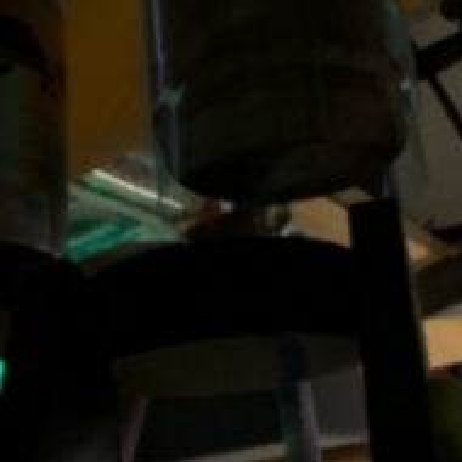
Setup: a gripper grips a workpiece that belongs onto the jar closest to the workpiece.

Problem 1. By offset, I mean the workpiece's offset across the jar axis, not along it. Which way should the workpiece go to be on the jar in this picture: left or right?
right

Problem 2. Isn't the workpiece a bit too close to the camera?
No
